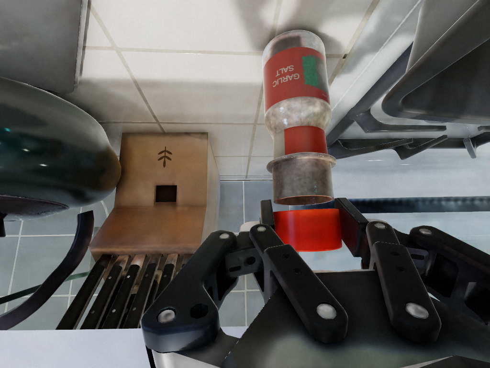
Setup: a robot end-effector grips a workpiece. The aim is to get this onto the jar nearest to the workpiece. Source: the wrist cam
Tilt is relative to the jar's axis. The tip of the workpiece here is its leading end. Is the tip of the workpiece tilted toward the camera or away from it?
toward
